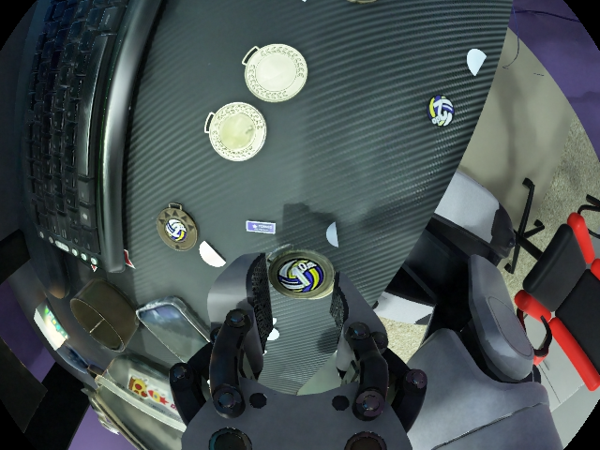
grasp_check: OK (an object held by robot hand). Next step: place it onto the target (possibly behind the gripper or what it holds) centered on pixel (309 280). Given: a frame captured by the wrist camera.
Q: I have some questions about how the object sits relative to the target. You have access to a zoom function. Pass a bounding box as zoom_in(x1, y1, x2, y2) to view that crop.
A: zoom_in(190, 120, 400, 330)
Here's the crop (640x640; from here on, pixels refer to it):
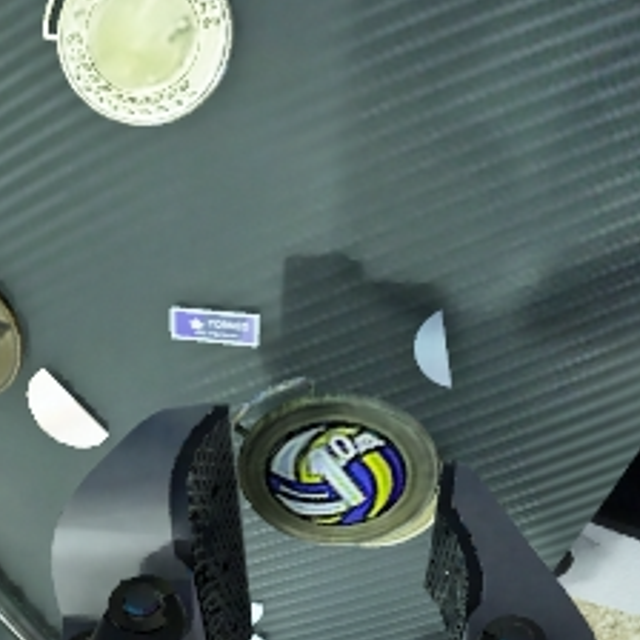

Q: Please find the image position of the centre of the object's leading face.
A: (331, 465)

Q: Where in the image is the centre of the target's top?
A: (363, 487)

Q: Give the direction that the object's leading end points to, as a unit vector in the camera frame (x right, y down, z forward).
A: [0.03, -0.50, 0.86]

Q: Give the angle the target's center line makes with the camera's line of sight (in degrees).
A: 39°

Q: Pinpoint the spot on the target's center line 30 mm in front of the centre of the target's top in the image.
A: (362, 572)

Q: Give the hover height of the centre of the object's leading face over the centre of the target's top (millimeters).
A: 30.4 mm

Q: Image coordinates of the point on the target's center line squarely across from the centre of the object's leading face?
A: (362, 573)

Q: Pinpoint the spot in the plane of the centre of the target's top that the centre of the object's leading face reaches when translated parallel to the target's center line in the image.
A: (338, 385)

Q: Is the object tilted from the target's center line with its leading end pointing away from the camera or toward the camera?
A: toward

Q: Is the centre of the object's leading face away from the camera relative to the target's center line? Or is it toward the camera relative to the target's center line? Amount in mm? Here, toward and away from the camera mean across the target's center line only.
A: toward, 29.5 mm

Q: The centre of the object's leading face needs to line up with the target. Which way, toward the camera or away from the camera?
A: away
